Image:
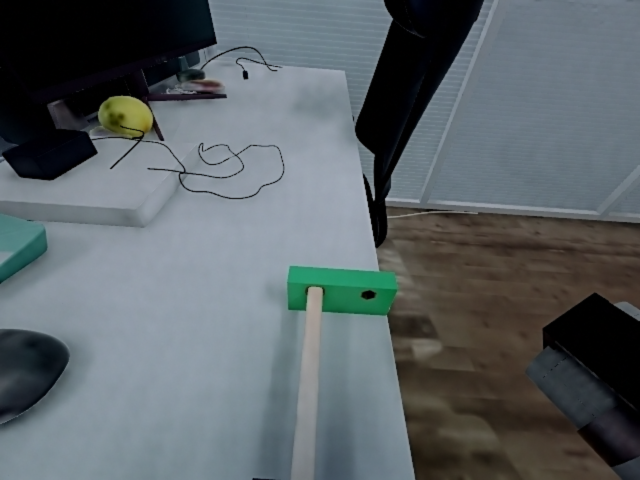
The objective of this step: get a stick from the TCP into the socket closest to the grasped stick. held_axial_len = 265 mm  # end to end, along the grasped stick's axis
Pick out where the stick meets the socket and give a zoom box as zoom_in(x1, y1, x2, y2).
zoom_in(270, 250, 370, 350)
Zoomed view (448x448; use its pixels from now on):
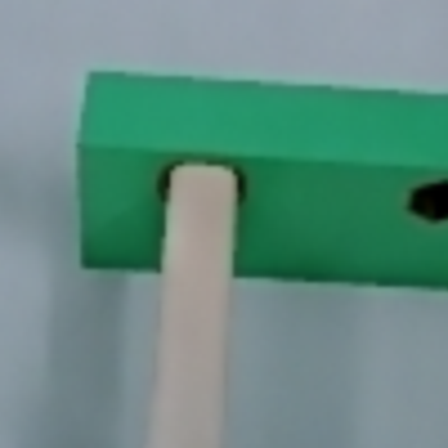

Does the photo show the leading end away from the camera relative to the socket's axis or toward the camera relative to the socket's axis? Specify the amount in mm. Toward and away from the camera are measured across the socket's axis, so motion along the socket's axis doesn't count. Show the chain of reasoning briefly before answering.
Leading end at (203, 182), socket at (202, 186)
Gap along the axis ≈ 0.8 mm
Pushed straight in, it lands at (203, 179)
Its miss has a component of 7.3 px toward the camera
Scale that way ≈ 2.97 px/mm
Offset = 7.3 / 2.97 = 2.5 mm
Final answer: 2.5 mm toward

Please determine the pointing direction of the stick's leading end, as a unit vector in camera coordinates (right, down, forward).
[0.04, -0.68, 0.73]

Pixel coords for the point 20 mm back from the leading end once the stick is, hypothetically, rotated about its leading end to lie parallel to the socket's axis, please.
(198, 269)

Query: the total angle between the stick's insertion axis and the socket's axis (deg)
1
